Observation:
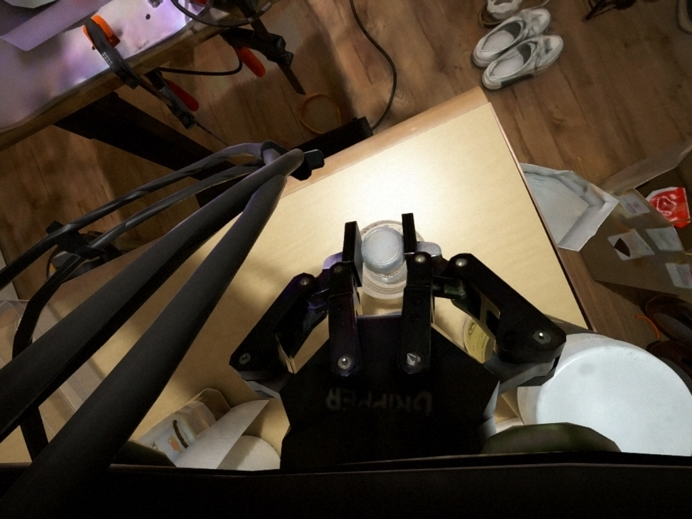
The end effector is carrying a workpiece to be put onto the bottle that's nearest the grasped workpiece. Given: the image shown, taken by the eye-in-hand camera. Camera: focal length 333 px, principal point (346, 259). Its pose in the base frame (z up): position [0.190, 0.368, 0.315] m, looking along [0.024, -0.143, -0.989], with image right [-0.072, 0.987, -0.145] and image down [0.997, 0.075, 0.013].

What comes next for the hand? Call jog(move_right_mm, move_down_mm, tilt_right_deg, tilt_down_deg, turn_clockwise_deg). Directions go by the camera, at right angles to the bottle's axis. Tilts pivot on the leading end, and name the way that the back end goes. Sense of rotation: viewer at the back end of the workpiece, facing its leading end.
jog(0.4, 5.5, 5, 15, 0)
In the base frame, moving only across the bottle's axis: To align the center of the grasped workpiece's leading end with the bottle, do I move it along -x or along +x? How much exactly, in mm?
+x, 5.4 mm
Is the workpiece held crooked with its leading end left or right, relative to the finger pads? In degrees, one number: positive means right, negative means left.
0
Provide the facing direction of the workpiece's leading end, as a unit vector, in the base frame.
[0.26, 0.11, -0.96]
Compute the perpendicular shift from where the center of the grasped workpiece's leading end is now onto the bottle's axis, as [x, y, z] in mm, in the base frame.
[5.4, 0.8, 0.0]
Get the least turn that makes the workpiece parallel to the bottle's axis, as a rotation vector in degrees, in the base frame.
[-7, 15, 0]
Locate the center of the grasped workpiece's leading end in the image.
(384, 251)
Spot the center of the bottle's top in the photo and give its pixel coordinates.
(385, 260)
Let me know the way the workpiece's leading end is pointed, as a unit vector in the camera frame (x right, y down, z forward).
[0.23, 0.25, 0.94]
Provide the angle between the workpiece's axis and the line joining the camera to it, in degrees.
17°
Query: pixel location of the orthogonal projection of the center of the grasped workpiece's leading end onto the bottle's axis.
(384, 260)
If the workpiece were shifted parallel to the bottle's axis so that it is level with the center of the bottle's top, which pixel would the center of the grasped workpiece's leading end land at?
(384, 251)
